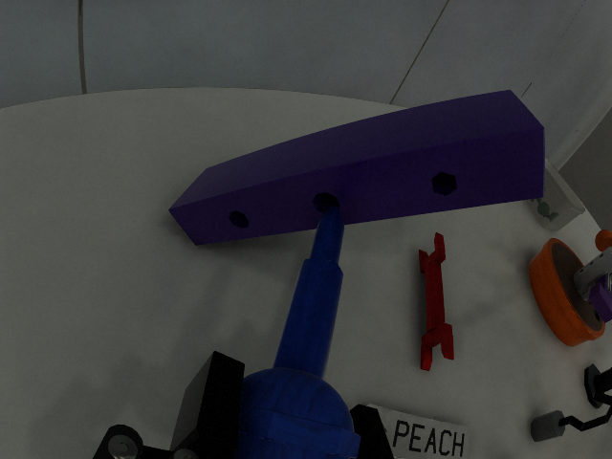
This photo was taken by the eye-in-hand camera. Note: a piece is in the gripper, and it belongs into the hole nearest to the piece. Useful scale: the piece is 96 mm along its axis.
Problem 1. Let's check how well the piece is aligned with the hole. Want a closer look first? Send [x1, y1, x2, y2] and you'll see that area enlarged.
[280, 140, 390, 250]
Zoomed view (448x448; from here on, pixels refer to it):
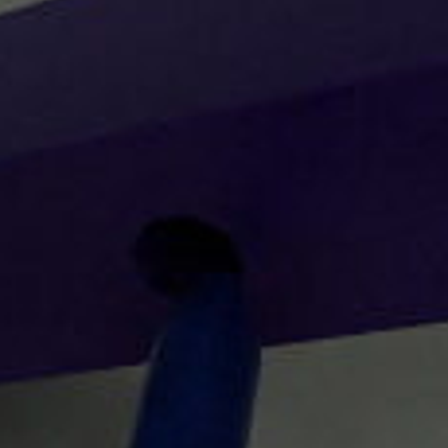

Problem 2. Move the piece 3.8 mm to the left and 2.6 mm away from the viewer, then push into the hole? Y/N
No. Swing the piece's back end 5.4 degrees to the left, pivoting on its leading end. Then make that move, and guide it straight in.
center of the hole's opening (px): (187, 261)
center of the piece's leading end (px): (221, 285)
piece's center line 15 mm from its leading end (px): (196, 404)
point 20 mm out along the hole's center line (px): (130, 403)
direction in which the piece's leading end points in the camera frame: [0.21, -0.71, 0.67]
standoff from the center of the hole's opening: 4.4 mm
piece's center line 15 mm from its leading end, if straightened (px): (181, 396)
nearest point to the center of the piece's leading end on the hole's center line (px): (175, 289)
